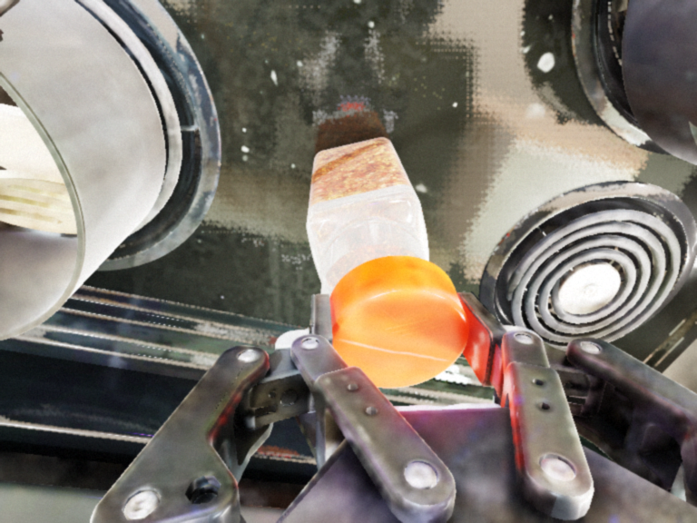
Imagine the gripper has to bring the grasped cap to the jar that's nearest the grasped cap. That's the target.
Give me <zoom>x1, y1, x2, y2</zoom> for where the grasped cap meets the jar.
<zoom>290, 180, 540, 430</zoom>
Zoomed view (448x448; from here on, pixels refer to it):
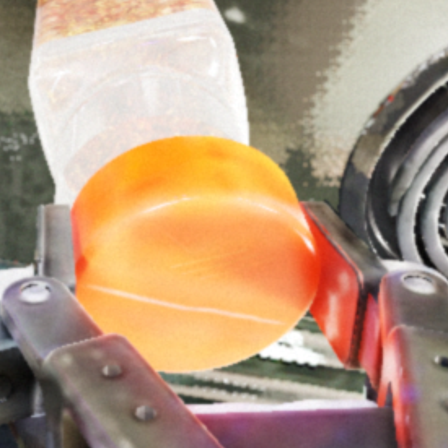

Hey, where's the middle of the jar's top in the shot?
[156, 204]

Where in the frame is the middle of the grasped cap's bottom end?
[181, 228]

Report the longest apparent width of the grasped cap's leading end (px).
232

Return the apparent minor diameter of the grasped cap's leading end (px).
169

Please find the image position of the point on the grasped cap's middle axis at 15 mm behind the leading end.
[191, 273]

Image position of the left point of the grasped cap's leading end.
[68, 249]

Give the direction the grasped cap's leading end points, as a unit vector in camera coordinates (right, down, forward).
[-0.07, -0.58, 0.81]

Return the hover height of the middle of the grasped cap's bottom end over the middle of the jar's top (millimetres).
6.1

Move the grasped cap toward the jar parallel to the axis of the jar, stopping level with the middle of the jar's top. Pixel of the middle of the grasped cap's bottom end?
[177, 212]

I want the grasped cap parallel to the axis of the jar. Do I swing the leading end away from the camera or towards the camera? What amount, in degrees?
3.9° away

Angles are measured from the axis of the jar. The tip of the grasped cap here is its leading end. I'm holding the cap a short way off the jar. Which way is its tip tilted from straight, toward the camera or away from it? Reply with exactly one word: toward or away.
toward

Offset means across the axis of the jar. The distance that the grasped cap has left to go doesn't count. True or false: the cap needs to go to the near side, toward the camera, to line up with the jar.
True

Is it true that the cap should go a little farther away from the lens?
No

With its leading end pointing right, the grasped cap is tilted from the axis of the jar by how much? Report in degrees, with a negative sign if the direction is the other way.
-0.8
